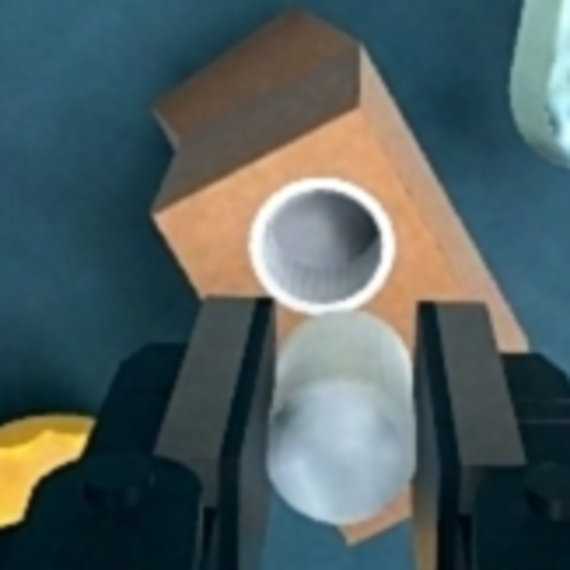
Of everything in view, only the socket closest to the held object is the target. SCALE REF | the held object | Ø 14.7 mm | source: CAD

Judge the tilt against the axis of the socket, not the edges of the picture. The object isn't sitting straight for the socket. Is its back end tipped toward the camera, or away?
Toward
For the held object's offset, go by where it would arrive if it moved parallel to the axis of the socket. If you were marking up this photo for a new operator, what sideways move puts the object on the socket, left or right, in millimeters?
Left, 3.4 mm
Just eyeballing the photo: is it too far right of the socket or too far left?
It's too far right.
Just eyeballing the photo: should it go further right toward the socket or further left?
It should go further left.
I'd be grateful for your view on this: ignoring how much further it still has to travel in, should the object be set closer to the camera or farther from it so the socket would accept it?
closer
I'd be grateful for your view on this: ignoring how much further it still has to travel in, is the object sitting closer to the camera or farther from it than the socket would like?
farther
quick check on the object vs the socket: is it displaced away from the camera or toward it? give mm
away from the camera, 1.6 mm
